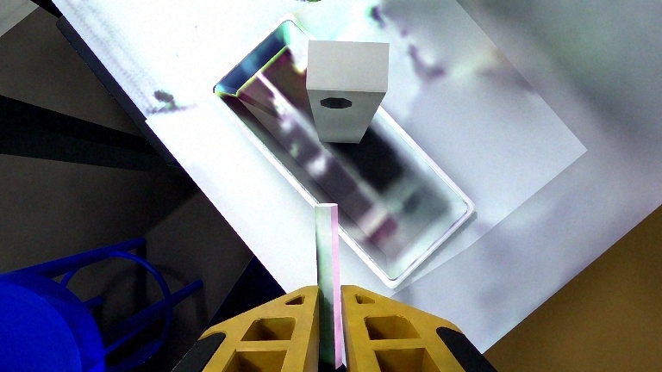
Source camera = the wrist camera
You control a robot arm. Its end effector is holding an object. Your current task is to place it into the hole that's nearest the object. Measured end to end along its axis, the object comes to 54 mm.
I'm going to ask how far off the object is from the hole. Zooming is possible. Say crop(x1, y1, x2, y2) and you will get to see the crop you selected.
crop(150, 42, 480, 372)
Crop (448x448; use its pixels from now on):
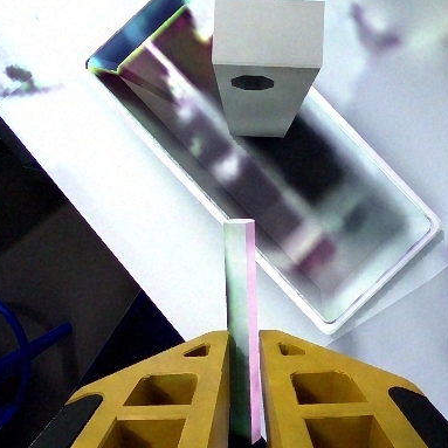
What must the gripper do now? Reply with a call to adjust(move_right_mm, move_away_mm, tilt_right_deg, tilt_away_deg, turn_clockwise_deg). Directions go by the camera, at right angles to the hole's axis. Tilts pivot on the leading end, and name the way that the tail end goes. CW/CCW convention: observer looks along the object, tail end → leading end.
adjust(1.9, -2.3, -4, -6, 0)
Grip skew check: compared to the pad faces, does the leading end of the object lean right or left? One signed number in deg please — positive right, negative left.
-0.1
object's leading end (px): x=238, y=221
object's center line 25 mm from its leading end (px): x=242, y=321
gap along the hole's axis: 32.9 mm
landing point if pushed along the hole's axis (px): x=244, y=86
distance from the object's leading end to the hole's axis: 3.0 mm
